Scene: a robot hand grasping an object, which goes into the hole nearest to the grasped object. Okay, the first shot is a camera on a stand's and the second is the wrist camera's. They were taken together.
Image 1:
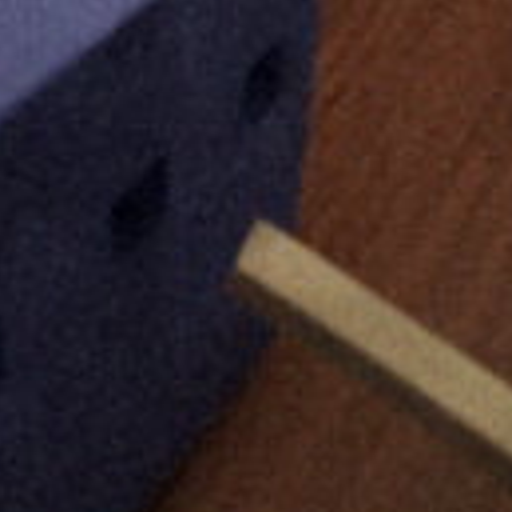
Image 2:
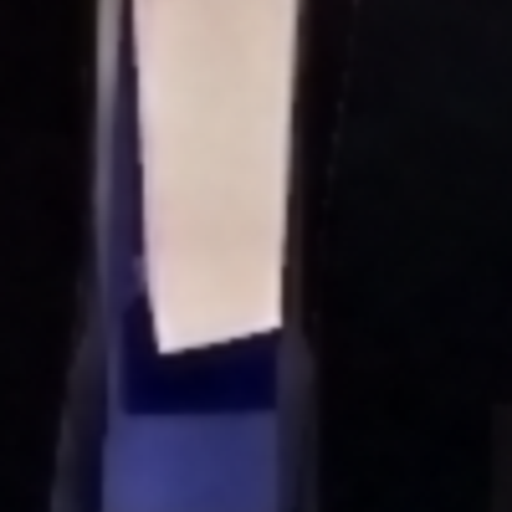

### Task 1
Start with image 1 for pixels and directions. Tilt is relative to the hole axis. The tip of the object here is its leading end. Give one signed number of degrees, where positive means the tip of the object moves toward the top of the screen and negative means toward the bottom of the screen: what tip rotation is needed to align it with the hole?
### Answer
-9.9

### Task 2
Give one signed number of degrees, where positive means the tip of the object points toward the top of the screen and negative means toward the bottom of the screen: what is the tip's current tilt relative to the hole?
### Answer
9.9

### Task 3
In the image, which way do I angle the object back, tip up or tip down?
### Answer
Tip down

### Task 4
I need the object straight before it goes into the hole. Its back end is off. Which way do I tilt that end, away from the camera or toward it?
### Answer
Toward the camera.

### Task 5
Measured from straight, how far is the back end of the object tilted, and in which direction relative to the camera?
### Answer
9.4°, away from the camera

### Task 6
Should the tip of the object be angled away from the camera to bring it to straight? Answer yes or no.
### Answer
yes
